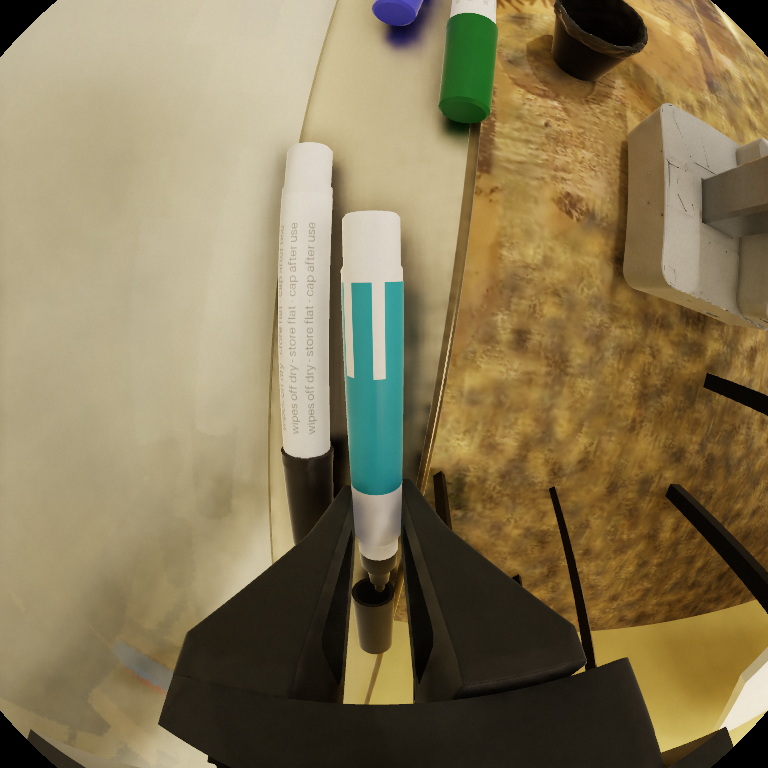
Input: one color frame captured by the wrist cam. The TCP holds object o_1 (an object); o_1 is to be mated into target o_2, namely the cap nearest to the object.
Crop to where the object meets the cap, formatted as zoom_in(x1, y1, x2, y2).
zoom_in(330, 530, 450, 650)
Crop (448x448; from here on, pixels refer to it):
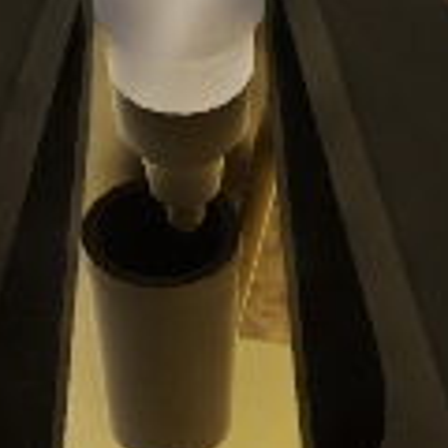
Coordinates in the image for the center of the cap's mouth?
[160, 230]
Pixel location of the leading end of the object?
[186, 226]
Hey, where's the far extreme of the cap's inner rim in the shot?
[159, 186]
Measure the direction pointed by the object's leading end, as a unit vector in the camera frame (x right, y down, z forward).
[0.01, 0.94, 0.33]
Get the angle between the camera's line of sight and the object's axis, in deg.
37°
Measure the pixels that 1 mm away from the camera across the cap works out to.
6.3
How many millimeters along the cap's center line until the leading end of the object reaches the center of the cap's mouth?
3 mm
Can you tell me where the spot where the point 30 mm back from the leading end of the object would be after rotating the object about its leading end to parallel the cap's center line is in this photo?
[180, 19]
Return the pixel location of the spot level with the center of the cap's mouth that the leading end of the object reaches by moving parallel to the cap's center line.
[186, 243]
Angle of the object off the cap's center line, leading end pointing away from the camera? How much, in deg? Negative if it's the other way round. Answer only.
6
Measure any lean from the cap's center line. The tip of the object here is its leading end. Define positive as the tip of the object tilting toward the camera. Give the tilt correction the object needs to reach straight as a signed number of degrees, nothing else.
6
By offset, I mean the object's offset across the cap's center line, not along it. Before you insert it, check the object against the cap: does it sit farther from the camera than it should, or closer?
Closer
